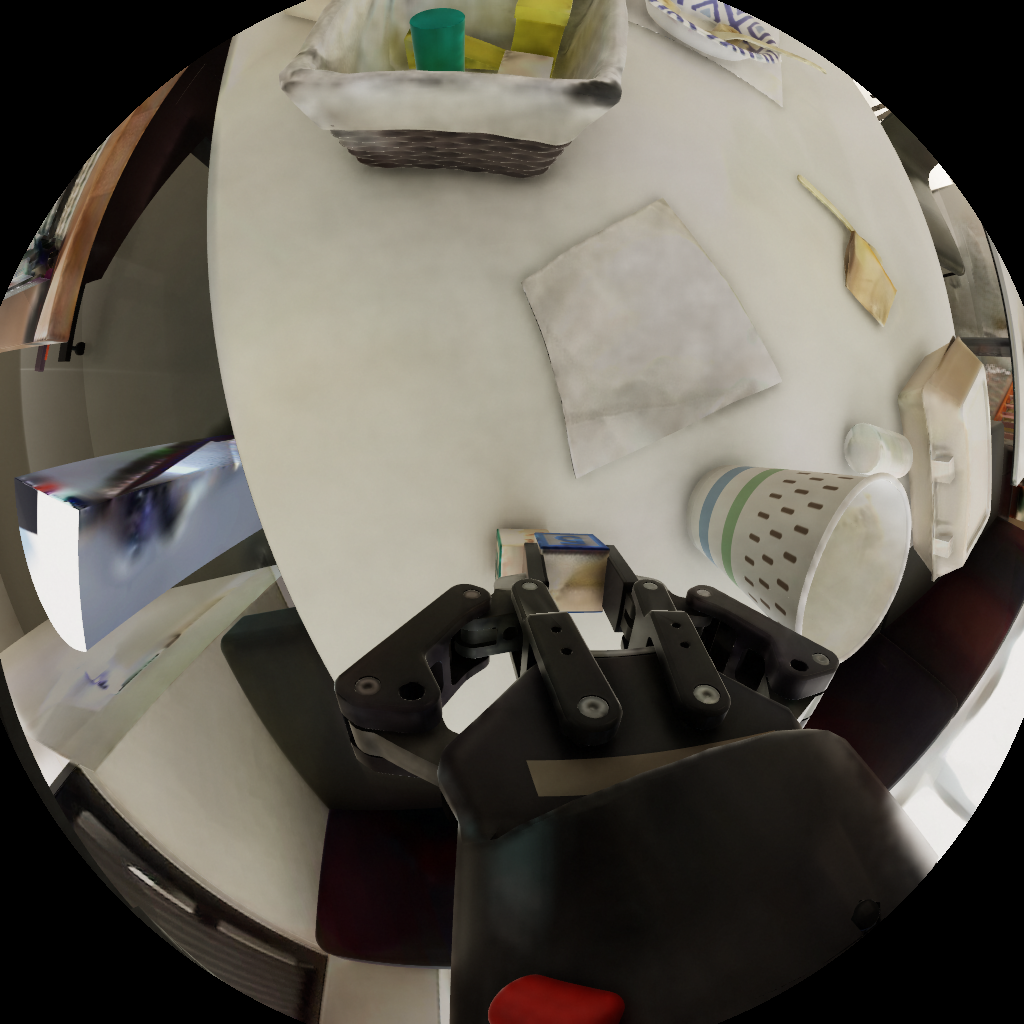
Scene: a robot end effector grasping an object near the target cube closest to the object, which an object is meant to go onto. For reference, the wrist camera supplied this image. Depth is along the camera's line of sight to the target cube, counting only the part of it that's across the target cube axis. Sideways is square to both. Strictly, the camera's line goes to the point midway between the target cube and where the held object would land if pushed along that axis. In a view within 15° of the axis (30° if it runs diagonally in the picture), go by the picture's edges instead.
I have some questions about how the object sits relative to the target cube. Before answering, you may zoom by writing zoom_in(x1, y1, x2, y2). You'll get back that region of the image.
zoom_in(460, 470, 670, 680)
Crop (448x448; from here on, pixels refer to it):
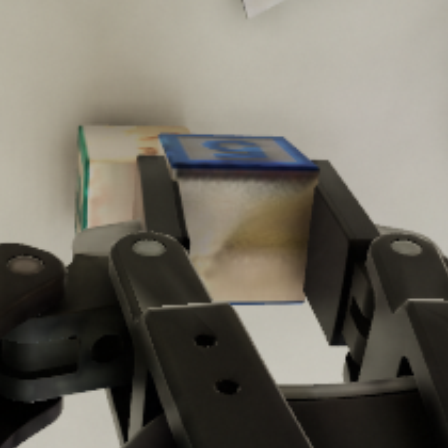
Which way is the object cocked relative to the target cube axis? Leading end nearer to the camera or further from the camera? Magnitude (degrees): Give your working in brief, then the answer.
Leading end at (217, 196)
20 mm back along its center line: (233, 224)
If it were straight, that would be at (239, 233)
The difference has a component of 10.0 px nearer to the camera
At about 4.39 px/mm, that's 10.0 / 4.39 = 2.3 mm
Its rear end leans asin(2.3 / 20) = 7° that way, so its leading end points further from the camera
So: Further, 7 degrees
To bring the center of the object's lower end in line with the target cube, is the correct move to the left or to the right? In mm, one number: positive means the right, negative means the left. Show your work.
Leading end at (217, 196), target cube at (145, 220)
Gap along the axis ≈ 4.3 mm
Pushed straight on, it lands at (213, 189)
Its miss has a component of 75.4 px to the right
Scale that way ≈ 4.4 px/mm
Offset = 75.4 / 4.4 = 17.1 mm
So: -17.1
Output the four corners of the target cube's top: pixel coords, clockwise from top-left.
(84, 160), (211, 162), (201, 275), (80, 276)
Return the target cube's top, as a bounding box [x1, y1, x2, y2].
[80, 160, 211, 276]
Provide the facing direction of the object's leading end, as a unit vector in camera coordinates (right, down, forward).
[-0.04, -0.15, 0.99]
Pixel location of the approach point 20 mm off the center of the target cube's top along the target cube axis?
(158, 259)
